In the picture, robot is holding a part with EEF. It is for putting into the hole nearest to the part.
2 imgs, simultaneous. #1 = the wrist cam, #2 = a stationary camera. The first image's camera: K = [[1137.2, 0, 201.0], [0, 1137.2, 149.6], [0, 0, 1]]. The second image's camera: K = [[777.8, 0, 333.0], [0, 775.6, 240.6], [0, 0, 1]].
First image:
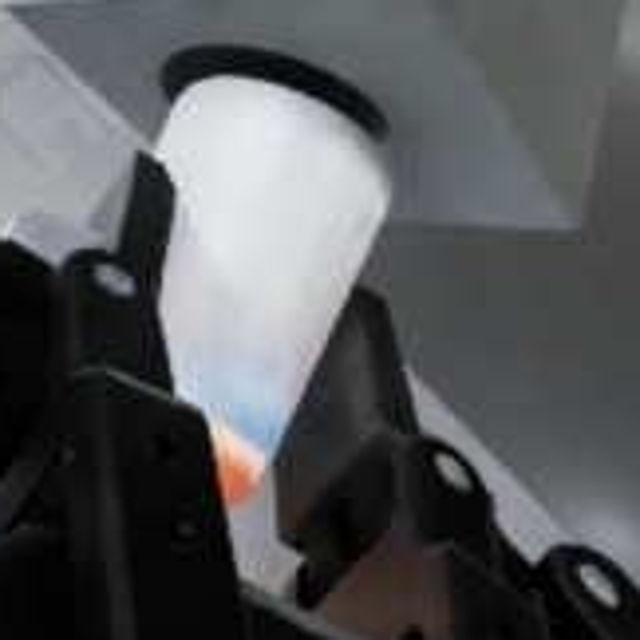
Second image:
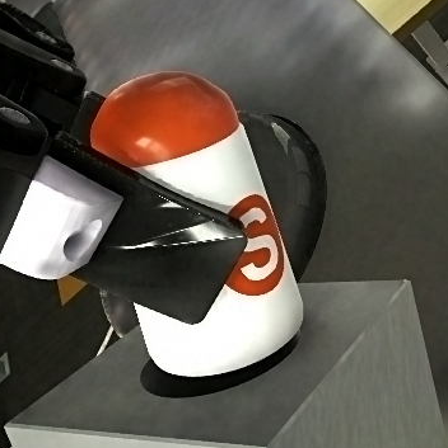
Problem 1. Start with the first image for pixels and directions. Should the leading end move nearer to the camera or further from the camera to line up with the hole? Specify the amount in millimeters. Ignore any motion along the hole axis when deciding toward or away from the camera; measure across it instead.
3.7 mm nearer
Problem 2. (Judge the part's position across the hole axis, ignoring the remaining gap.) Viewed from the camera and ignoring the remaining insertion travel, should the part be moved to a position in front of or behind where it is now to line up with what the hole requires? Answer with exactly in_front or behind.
in_front
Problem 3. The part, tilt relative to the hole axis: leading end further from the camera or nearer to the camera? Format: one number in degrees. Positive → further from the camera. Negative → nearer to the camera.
1
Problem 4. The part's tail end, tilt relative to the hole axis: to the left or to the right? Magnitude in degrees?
5 degrees left
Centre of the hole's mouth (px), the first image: (273, 112)
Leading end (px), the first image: (286, 143)
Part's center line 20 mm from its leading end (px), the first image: (235, 257)
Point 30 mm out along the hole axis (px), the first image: (212, 297)
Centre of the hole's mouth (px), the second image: (220, 352)
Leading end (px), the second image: (228, 331)
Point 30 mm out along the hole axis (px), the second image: (179, 226)
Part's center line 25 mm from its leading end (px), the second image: (197, 231)
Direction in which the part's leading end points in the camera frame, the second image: [0.21, 0.89, 0.40]
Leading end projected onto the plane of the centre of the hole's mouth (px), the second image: (231, 341)
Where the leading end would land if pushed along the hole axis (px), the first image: (290, 129)
